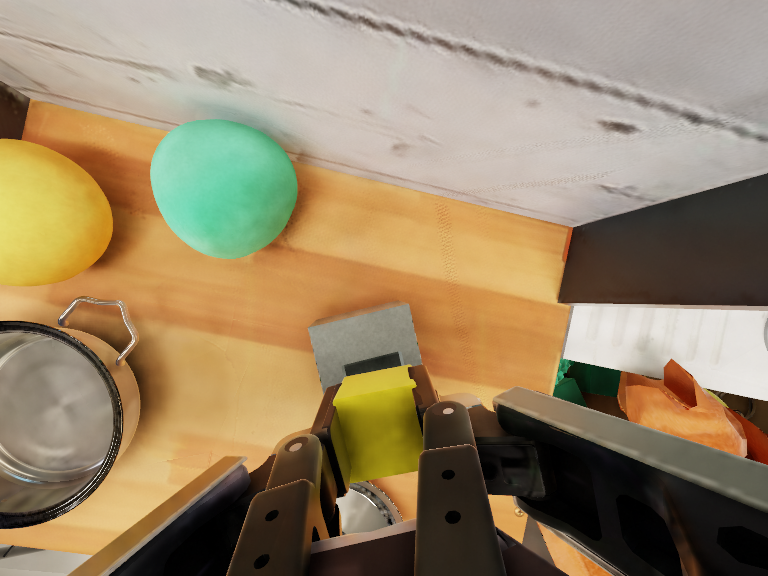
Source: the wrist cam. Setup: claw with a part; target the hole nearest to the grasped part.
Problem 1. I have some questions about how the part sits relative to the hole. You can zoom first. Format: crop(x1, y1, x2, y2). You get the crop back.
crop(330, 300, 480, 450)
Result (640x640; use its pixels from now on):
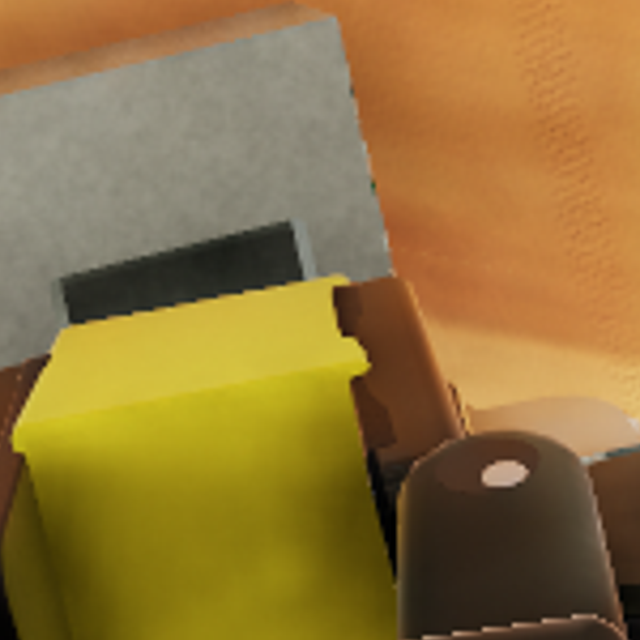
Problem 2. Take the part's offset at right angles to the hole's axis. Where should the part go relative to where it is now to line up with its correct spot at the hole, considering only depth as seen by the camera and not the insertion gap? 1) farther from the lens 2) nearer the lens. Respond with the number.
1
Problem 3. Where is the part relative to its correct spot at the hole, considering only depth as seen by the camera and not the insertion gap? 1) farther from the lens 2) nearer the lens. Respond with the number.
2
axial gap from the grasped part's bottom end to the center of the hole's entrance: 25.4 mm
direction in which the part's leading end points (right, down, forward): [0.02, -0.02, 1.00]
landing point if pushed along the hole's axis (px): (210, 367)
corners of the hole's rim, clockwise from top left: (47, 280), (303, 216), (361, 468), (107, 535)
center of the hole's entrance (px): (206, 375)
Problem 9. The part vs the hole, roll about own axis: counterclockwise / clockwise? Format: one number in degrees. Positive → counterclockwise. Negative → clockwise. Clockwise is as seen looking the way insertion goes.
-2
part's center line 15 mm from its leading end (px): (228, 504)
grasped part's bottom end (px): (231, 442)
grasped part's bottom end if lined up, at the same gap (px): (225, 452)
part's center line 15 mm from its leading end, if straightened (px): (246, 501)
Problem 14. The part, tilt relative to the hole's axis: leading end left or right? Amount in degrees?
6 degrees right
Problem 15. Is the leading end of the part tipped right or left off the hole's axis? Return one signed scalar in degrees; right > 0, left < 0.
6
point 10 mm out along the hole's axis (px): (212, 402)
